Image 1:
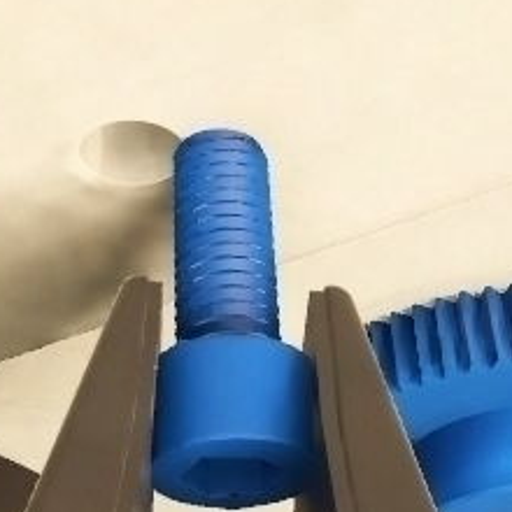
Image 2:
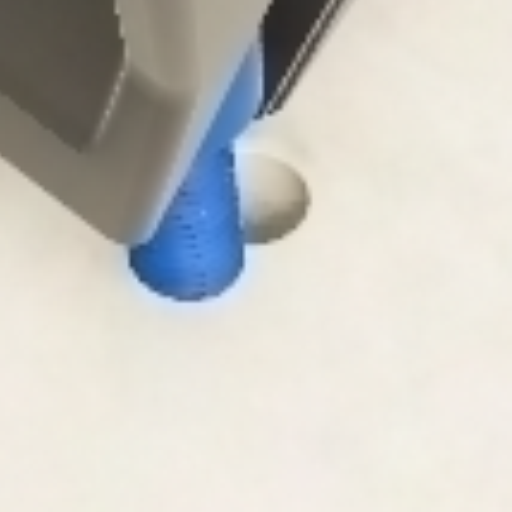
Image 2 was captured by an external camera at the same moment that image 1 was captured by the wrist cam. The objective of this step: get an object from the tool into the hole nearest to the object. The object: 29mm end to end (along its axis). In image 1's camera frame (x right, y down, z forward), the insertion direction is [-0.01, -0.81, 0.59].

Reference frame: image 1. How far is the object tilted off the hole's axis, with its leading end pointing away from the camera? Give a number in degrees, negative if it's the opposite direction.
1.3
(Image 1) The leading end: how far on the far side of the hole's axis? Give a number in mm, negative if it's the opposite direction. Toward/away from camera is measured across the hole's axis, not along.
0.1
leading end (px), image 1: [220, 158]
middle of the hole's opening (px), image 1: [132, 155]
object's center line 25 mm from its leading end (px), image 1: [232, 430]
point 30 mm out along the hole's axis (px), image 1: [123, 497]
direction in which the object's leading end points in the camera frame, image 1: [-0.02, -0.79, 0.61]
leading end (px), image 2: [187, 259]
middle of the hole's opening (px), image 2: [248, 196]
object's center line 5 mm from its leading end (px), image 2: [181, 222]
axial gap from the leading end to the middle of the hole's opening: 0.3 mm
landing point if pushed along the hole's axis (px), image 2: [188, 261]
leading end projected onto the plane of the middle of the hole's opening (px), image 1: [220, 155]
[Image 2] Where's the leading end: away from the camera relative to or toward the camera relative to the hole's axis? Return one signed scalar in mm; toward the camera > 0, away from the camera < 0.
5.6
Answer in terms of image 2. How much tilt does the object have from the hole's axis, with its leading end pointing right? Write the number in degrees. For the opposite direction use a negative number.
-0.7
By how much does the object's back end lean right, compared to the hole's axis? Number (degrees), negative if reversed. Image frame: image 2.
0.7
